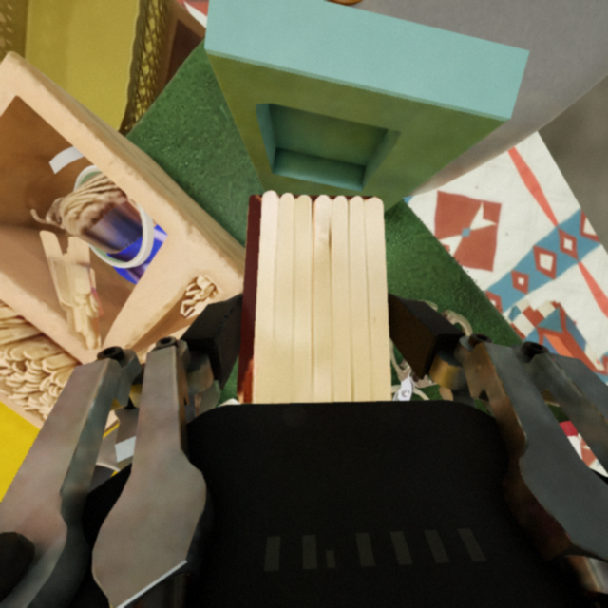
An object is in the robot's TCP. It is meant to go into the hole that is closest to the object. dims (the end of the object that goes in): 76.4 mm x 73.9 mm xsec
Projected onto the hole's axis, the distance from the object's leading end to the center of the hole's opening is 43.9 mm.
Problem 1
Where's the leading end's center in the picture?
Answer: (311, 226)
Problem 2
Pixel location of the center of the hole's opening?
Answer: (321, 158)
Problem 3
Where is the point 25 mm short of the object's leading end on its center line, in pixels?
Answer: (311, 260)
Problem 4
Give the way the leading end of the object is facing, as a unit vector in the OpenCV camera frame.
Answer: [-0.01, -0.99, 0.15]
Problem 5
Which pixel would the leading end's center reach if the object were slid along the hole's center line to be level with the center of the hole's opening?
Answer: (322, 161)
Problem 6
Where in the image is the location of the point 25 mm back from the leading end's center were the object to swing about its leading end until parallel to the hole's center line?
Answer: (304, 261)
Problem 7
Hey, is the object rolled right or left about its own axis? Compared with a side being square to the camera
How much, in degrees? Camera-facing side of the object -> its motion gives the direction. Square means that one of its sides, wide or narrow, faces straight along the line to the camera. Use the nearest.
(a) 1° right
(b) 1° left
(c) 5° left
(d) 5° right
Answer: d
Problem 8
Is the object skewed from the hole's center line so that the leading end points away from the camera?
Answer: Yes
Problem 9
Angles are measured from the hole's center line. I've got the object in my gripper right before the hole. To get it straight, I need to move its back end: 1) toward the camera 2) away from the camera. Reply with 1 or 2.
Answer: 2
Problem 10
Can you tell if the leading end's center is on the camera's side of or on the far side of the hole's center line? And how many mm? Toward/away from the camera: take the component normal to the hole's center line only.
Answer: 4 mm to the far side
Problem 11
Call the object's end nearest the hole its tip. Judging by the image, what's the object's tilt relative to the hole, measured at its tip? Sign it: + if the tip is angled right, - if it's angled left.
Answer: -10°
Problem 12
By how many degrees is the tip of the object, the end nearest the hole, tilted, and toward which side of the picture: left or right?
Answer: 10° to the left
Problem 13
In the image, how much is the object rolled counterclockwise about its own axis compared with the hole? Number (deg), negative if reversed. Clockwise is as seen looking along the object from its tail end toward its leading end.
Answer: 0
